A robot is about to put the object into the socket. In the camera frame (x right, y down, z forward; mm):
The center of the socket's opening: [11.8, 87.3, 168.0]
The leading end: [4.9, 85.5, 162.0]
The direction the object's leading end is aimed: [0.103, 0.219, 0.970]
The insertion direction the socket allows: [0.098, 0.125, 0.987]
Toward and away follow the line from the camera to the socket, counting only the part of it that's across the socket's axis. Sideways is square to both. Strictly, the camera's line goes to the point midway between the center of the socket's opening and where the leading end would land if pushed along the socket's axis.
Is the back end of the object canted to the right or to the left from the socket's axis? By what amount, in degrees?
Left, 1°

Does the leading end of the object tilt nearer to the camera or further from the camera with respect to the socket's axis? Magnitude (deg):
Further, 5°

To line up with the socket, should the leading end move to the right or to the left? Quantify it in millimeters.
Right, 6 mm
